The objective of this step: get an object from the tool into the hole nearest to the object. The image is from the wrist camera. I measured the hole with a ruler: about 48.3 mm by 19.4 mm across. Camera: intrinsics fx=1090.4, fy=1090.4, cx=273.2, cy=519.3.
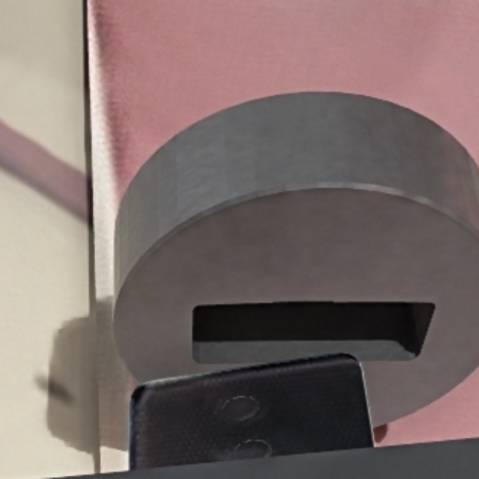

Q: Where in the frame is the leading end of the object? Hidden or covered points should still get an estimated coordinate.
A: [248, 389]

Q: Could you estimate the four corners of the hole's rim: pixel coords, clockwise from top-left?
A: [191, 302], [437, 299], [420, 360], [192, 364]

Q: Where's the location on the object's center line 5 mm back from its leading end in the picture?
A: [249, 409]

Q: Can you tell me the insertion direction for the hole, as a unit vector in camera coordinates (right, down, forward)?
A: [-0.06, -0.87, 0.49]

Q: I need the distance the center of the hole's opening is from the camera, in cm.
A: 22.4 cm

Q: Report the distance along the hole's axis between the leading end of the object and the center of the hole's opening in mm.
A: 16.9 mm

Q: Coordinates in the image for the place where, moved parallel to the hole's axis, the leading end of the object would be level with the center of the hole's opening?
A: [243, 320]

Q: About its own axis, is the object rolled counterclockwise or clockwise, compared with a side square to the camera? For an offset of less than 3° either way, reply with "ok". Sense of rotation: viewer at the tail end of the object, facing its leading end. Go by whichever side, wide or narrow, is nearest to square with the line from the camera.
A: counterclockwise

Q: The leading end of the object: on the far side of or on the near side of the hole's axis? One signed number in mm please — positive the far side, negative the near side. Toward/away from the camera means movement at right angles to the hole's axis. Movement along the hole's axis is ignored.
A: -5.8

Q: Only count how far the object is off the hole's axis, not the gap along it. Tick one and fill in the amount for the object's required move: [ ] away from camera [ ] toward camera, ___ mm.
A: Away from camera, 5.8 mm

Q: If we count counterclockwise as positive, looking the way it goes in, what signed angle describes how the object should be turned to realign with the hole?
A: -11°

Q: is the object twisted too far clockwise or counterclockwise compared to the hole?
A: counterclockwise

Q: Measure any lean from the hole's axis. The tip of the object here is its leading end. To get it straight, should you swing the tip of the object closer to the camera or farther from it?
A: closer

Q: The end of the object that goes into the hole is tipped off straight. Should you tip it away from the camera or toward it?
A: toward
